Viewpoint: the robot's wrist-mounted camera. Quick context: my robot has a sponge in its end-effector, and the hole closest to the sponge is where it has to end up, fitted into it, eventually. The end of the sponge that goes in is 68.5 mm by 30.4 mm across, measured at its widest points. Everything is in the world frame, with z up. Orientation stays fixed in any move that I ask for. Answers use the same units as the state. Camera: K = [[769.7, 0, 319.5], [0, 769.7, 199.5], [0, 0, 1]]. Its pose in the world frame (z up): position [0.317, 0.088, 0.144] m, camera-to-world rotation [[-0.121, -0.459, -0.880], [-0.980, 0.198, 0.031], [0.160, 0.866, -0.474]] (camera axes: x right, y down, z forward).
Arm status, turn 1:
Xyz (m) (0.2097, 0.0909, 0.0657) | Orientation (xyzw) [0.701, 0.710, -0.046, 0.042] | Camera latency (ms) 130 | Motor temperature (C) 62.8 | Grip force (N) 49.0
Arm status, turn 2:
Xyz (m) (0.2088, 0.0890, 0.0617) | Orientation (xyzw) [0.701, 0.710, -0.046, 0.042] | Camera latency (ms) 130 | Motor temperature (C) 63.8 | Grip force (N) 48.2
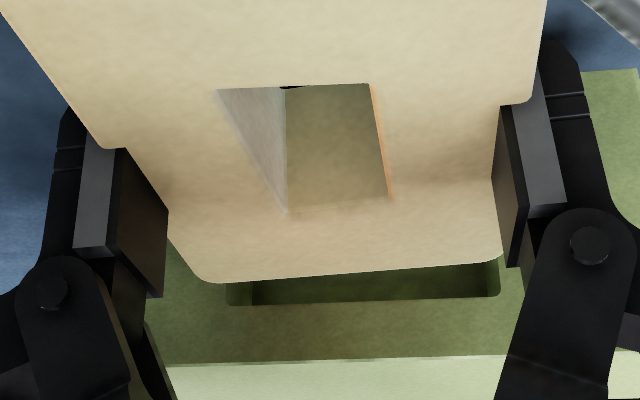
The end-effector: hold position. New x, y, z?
(0.2088, 0.0890, 0.0617)

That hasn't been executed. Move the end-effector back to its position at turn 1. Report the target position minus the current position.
(0.0009, 0.0019, 0.0040)

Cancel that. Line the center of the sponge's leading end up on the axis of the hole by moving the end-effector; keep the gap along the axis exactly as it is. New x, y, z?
(0.2088, 0.0872, 0.0585)
